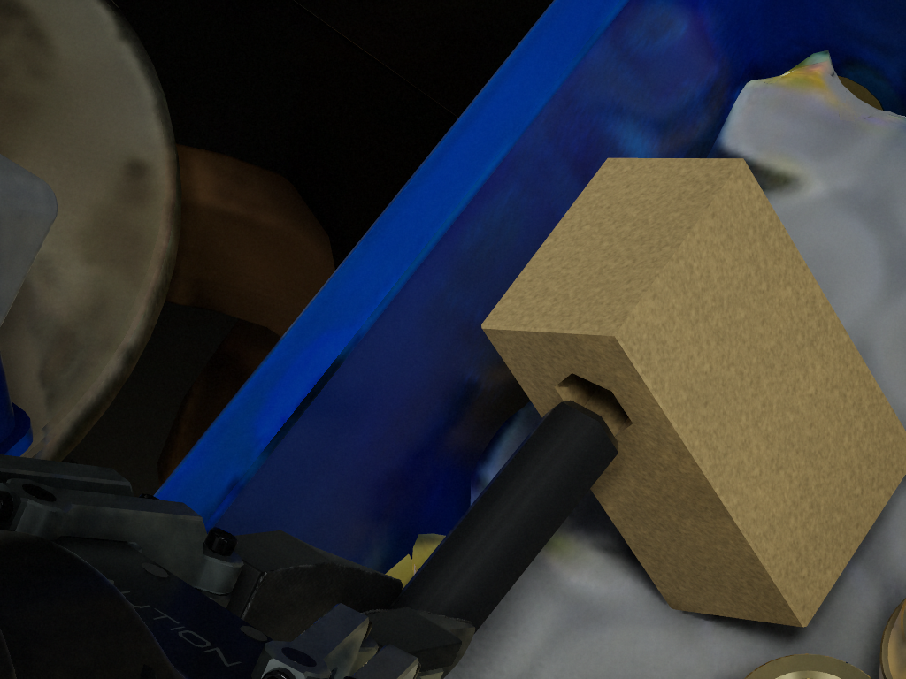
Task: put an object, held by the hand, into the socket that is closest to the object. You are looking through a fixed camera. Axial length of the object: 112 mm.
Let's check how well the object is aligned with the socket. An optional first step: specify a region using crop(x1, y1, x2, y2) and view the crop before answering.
crop(330, 220, 730, 620)
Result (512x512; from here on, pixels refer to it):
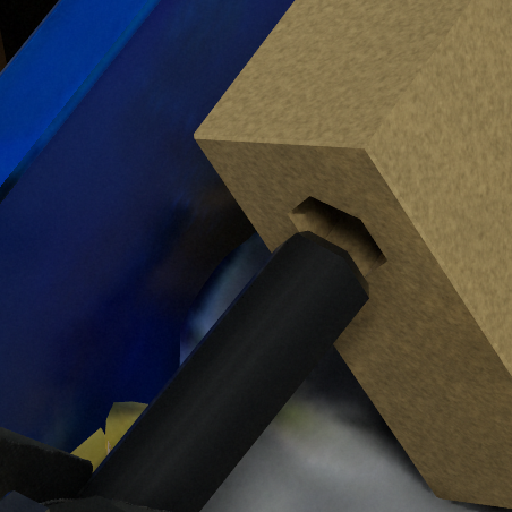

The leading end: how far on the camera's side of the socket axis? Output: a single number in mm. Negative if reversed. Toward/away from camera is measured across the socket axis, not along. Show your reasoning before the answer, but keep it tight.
Leading end at (330, 263), socket at (337, 237)
Gap along the axis ≈ 4.0 mm
Pushed straight in, it lands at (343, 244)
Its miss has a component of 2.2 px further from the camera
Scale that way ≈ 3.17 px/mm
Offset = 2.2 / 3.17 = 0.7 mm
Final answer: -0.7

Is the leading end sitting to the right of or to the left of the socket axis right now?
right

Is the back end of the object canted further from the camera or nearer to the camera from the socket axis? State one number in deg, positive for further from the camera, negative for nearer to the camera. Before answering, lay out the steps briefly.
If it were straight, the object would be seen about 62° from end-on
It's seen about 64° from end-on
Its back end leans 64 - 62 = 2° further from the camera, so its leading end points nearer to the camera
Final answer: +2
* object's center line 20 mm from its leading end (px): (254, 357)
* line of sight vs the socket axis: 61 degrees
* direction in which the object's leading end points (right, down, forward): [0.58, -0.69, 0.43]
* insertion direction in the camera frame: [0.53, -0.70, 0.47]
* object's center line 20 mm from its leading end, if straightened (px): (260, 359)
